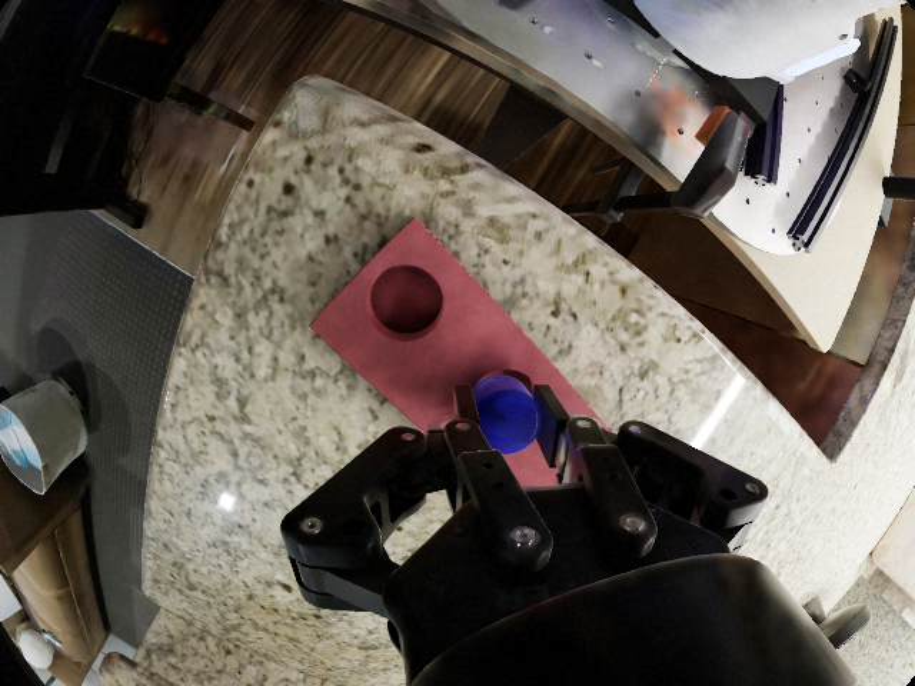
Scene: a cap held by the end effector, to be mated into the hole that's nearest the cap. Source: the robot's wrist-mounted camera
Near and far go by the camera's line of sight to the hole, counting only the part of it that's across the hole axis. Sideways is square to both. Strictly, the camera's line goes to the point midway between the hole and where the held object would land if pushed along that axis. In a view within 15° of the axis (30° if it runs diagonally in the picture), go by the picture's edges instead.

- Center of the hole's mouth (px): (504, 402)
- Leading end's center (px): (498, 406)
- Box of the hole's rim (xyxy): [468, 369, 538, 433]
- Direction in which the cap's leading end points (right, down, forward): [-0.06, -0.18, 0.98]
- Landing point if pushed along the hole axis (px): (495, 399)
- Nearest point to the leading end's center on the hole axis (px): (507, 409)
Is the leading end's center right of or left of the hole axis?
Left
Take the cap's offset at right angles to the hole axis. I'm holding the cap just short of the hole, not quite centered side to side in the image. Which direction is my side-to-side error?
Leftward.
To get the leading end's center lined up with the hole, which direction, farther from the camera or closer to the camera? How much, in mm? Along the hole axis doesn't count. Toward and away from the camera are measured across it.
3.4 mm farther
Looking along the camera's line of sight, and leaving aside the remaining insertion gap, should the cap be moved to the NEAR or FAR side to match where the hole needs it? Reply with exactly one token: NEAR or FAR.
FAR
